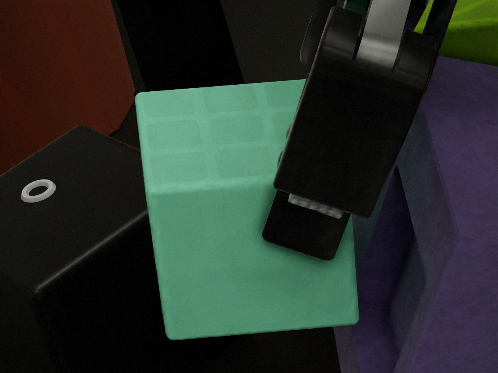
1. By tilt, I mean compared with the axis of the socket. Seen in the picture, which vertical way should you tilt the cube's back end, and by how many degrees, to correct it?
Up, 17°

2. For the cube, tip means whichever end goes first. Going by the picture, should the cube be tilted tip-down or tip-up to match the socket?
tip-down

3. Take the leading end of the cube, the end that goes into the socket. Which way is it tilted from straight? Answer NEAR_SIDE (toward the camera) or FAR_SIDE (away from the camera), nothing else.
NEAR_SIDE

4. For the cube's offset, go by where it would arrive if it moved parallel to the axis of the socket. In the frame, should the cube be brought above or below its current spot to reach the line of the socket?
Below

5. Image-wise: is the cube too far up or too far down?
Too far up

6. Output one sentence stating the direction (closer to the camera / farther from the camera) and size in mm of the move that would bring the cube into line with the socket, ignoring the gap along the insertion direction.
Move it 12.2 mm closer to the camera.

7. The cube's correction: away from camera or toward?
Toward the camera.

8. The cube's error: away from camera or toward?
Away from the camera.
